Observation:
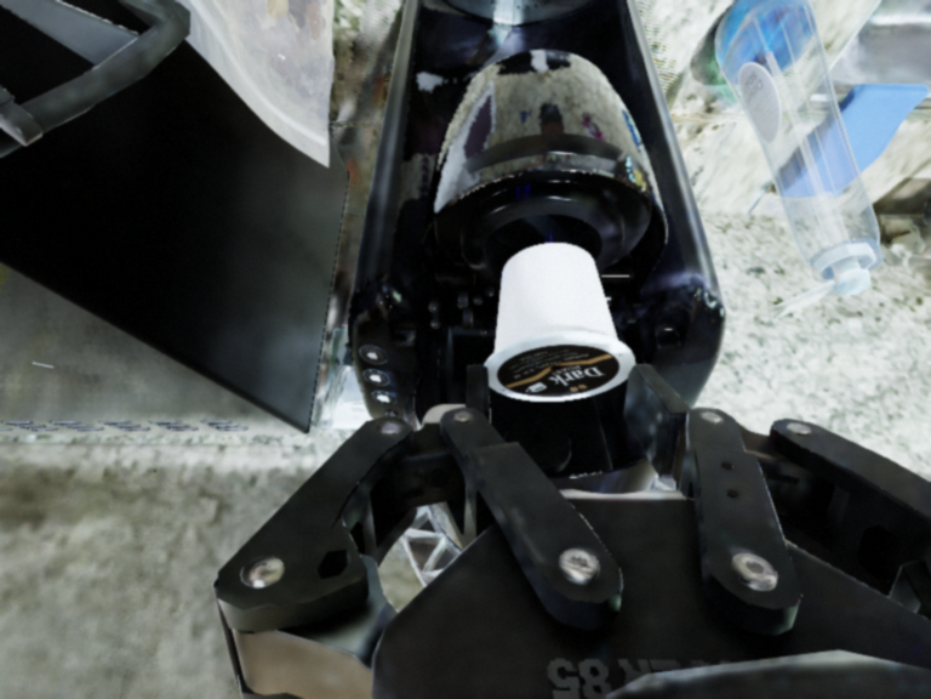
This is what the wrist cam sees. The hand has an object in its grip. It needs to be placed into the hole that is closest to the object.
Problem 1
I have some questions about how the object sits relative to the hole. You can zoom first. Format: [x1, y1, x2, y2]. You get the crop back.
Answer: [450, 150, 710, 410]
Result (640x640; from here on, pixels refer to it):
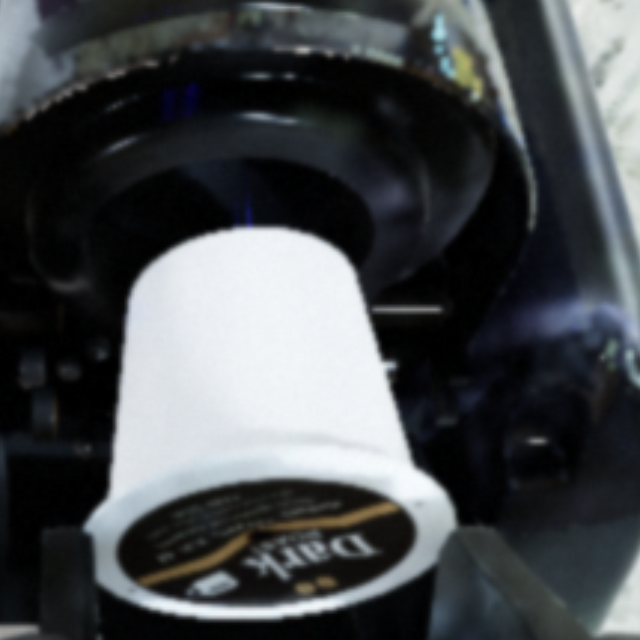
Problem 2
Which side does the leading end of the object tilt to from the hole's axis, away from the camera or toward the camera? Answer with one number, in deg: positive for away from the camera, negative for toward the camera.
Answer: 5
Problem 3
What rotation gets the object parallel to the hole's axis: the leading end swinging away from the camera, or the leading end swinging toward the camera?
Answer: Toward
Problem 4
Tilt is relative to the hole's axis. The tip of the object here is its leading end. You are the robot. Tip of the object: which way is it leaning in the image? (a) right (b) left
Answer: b
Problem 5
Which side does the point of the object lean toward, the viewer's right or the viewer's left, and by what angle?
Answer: The viewer's left, 2°
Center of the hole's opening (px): (224,252)
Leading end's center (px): (241,304)
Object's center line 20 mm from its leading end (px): (251,411)
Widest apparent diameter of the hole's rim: 293 px
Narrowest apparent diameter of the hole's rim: 167 px
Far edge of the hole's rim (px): (229,327)
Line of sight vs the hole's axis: 56°
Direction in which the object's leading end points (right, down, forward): [0.00, -0.88, 0.47]
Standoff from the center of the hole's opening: 9.8 mm
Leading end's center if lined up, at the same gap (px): (227,304)
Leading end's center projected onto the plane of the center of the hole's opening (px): (237,251)
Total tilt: 5°
